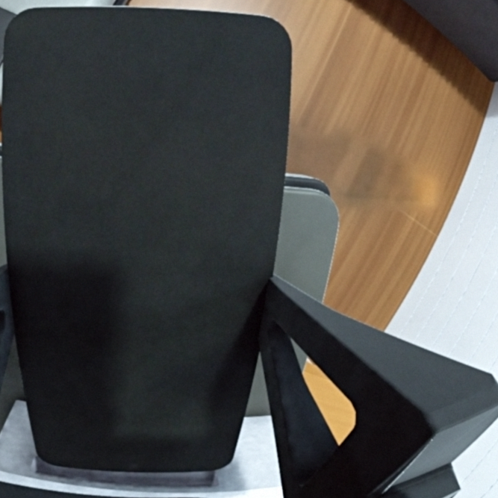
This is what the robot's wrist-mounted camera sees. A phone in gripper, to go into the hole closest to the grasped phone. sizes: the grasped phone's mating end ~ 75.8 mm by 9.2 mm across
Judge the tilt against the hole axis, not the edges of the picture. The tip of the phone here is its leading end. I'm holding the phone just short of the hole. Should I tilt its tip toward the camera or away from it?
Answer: Toward the camera.
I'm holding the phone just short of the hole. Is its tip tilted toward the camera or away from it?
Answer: Away from the camera.
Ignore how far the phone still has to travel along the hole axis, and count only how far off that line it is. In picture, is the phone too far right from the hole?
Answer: Yes
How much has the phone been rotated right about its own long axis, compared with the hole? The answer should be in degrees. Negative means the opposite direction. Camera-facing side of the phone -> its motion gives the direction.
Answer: 0
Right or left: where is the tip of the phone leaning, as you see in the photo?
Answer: right
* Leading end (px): (134, 465)
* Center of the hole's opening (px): (124, 476)
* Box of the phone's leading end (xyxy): [47, 450, 221, 471]
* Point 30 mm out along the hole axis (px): (130, 429)
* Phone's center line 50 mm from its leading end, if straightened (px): (145, 372)
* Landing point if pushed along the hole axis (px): (132, 476)
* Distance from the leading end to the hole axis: 3.2 mm
